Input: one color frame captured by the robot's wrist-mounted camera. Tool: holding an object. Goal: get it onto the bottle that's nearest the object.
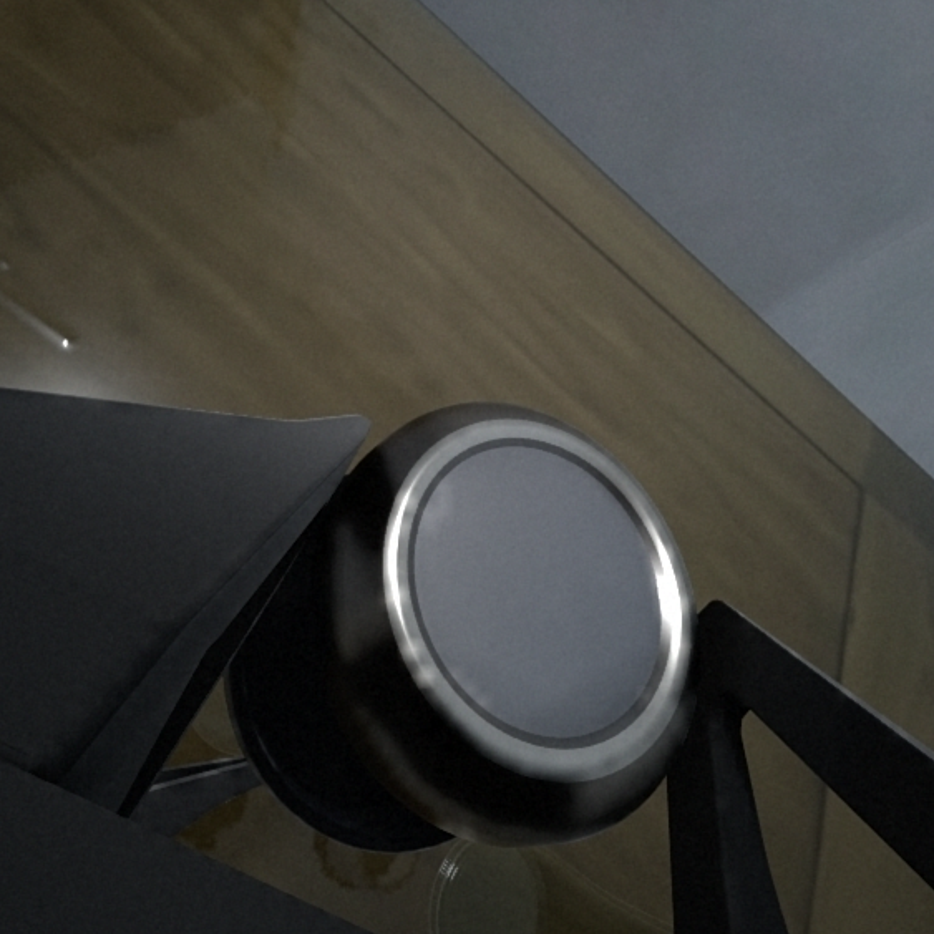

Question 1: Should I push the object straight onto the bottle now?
Not yet. Swing the object's back end 4° toward the bottom of the picture, pivoting on its leading end. Shift the object 2 mm toward the bottom of the picture and 12 mm to the near side. Then guide it straight on.
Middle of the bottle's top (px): [414, 630]
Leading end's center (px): [508, 591]
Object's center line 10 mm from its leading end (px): [538, 576]
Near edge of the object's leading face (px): [312, 649]
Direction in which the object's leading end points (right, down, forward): [-0.37, 0.52, 0.77]
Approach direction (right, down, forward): [-0.41, 0.46, 0.79]
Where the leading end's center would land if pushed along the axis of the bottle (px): [470, 603]
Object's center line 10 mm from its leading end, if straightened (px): [541, 581]
